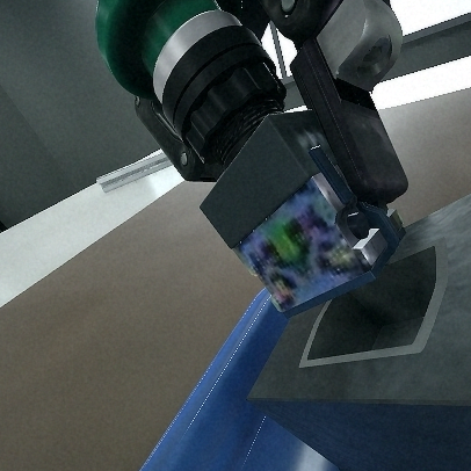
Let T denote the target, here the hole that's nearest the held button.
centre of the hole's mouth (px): (367, 306)
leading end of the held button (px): (346, 276)
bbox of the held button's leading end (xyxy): [290, 235, 406, 317]
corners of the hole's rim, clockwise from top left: (336, 286), (443, 241), (423, 342), (301, 361)
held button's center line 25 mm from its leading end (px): (294, 201)
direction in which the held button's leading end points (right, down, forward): [0.59, 0.80, 0.14]
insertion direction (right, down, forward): [0.70, 0.65, 0.29]
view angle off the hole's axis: 60.4°
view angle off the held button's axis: 78.2°
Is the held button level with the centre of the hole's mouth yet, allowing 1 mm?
no
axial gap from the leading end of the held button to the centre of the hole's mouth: 1.05 cm
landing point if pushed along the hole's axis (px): (369, 300)
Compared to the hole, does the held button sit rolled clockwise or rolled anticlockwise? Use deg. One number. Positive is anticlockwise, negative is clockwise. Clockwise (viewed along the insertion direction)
6.2
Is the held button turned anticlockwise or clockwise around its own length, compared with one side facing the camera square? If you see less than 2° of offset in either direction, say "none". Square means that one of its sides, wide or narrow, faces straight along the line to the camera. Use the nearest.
clockwise
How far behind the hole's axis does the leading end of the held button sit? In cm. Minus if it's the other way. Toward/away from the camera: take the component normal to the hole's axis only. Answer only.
0.13
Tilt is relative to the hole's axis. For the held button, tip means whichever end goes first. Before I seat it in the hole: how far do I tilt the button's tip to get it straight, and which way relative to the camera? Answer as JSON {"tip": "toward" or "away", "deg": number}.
{"tip": "away", "deg": 10.7}
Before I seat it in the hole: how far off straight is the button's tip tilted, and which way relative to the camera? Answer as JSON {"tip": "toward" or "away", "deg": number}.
{"tip": "toward", "deg": 10.7}
